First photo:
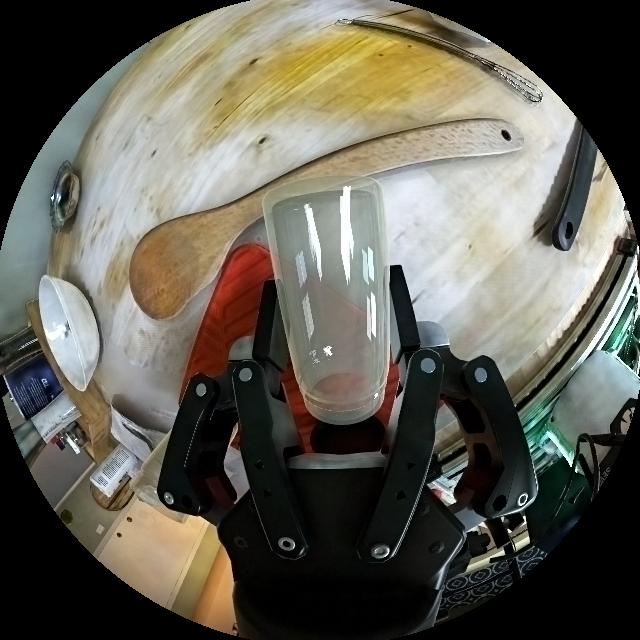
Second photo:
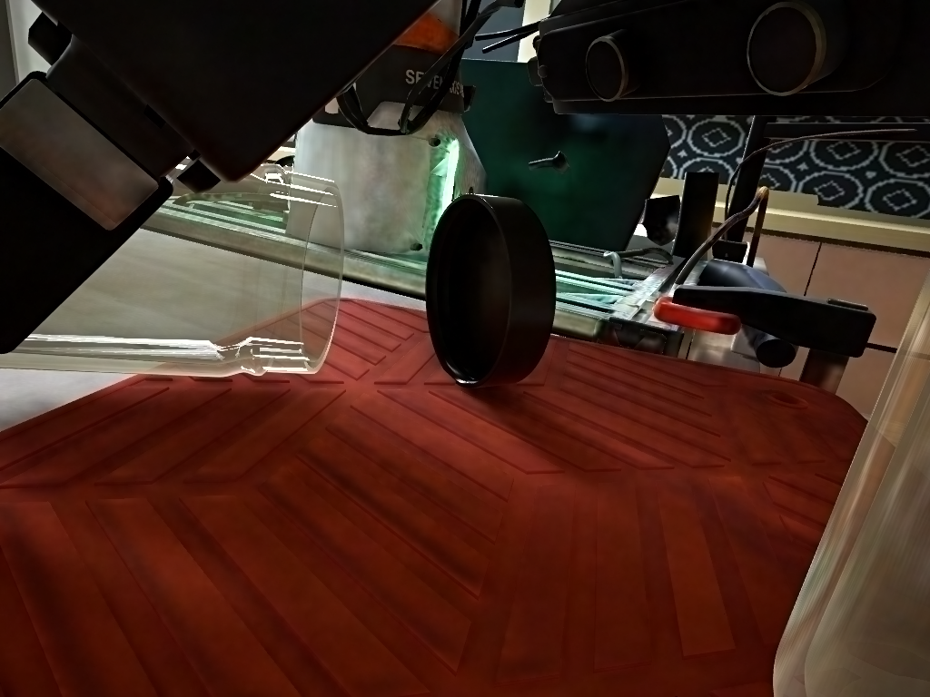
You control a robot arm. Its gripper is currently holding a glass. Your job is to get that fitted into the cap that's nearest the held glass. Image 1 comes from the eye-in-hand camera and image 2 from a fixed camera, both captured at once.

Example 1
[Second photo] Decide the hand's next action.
Tilt the glass's rear end 7 deg toward the bottom of the picture, pivoting on its leading end. Shift the glass 3 mm toward the bottom of the picture. Then push it straight in.
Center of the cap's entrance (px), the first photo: (347, 434)
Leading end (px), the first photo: (344, 394)
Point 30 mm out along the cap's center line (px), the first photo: (344, 400)
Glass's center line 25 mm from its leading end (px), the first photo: (340, 357)
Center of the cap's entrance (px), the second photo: (462, 292)
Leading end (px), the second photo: (318, 278)
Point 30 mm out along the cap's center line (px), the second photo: (349, 293)
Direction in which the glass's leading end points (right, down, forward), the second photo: [0.89, 0.07, 0.46]
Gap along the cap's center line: 37 mm
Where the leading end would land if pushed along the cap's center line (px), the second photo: (462, 279)
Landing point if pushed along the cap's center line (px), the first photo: (348, 438)
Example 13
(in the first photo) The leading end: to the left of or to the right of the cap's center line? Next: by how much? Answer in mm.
0 mm
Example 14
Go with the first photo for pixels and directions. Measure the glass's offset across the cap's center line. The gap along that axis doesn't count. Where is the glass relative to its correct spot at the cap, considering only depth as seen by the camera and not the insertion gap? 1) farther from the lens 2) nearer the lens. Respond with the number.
2
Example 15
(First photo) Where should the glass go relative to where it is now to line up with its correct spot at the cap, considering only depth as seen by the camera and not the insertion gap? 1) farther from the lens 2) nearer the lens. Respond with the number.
1
